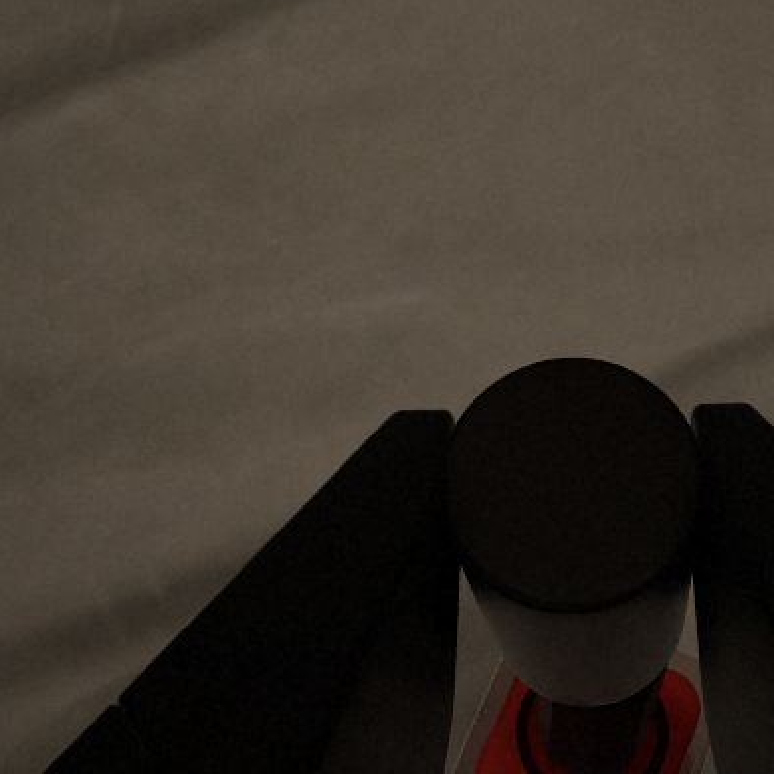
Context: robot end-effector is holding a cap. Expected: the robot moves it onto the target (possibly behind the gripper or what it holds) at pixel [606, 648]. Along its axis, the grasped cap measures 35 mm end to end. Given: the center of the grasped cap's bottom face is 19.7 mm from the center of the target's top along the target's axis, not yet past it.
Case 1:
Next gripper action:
Tilt the cap's rear end 3° to the right and 7° away from the viewer, pivoting on its leading end. Shift the cap 2.3 mm to the right and 2.8 mm away from the viewer. Then slide it straight on.
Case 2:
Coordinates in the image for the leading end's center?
(587, 605)
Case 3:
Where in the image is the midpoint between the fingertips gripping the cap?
(554, 468)
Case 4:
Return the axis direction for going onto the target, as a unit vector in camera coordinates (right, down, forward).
[-0.04, 0.53, 0.85]
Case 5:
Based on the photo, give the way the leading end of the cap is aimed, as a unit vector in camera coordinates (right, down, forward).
[0.03, 0.44, 0.90]
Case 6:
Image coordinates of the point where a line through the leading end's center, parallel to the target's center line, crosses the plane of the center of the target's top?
(579, 672)
